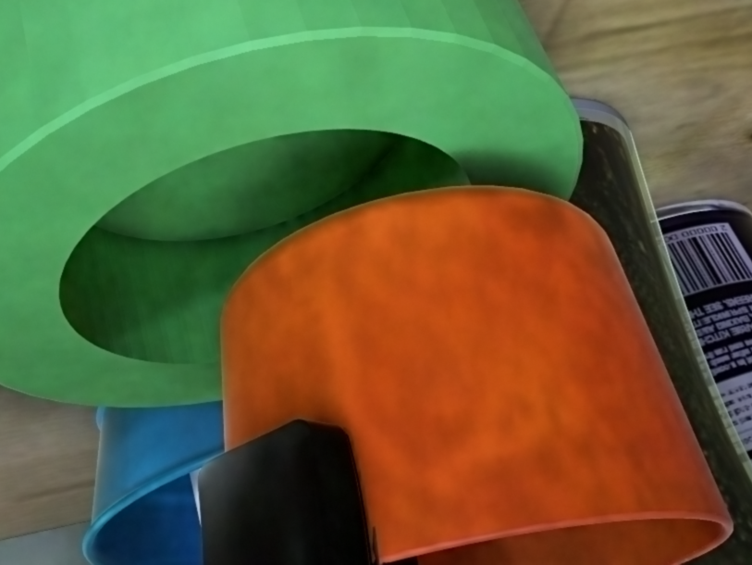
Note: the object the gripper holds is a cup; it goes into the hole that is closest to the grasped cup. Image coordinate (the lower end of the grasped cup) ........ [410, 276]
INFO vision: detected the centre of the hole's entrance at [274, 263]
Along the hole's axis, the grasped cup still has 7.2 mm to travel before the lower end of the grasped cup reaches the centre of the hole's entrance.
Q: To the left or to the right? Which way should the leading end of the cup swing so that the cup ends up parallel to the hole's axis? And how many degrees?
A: Left, 6.9°
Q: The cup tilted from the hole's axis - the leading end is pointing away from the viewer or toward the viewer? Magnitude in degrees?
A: Toward, 1.1°
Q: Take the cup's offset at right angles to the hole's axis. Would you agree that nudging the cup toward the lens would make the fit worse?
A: No
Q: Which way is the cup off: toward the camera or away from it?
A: Away from the camera, 6.4 mm.
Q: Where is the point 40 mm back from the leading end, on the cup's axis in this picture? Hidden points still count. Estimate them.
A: [464, 512]
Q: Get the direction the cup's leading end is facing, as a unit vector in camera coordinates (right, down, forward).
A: [-0.16, -0.86, 0.49]
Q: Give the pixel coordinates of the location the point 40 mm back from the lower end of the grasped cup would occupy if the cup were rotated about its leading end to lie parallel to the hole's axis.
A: [495, 503]
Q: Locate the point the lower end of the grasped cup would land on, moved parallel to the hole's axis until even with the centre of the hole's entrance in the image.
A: [397, 241]
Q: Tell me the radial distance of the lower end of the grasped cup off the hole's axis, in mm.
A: 22.1 mm
